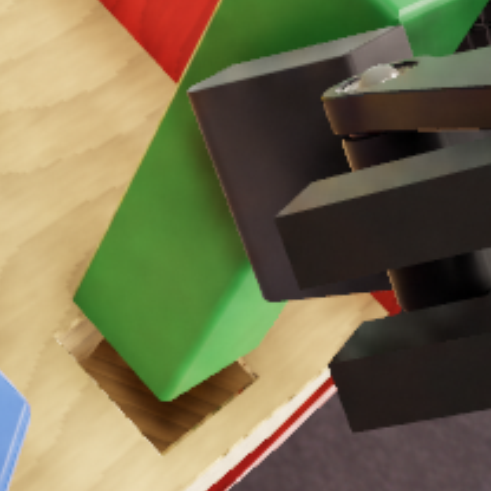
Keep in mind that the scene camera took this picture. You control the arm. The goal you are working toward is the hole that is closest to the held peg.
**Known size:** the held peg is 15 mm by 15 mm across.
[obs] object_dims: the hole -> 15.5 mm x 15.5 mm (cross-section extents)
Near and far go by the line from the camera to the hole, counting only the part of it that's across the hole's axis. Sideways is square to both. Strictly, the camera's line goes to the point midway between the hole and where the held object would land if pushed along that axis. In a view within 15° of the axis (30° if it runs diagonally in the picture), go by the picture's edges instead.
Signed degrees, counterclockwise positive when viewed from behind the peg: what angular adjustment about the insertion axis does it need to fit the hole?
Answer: +5.4
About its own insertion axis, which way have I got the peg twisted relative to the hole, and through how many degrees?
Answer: Clockwise, through 5.4 degrees.
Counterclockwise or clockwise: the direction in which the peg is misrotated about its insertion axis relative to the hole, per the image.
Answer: clockwise
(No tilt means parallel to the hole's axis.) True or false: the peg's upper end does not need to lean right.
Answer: false
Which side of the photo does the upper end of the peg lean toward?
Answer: The left.
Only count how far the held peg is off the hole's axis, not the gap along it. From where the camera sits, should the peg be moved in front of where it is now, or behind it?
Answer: in front
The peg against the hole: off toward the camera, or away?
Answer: away
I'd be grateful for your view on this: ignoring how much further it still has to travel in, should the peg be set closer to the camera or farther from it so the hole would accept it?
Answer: closer
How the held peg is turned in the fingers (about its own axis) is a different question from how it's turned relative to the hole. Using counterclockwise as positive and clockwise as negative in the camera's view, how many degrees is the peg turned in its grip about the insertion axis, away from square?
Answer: -2.7°
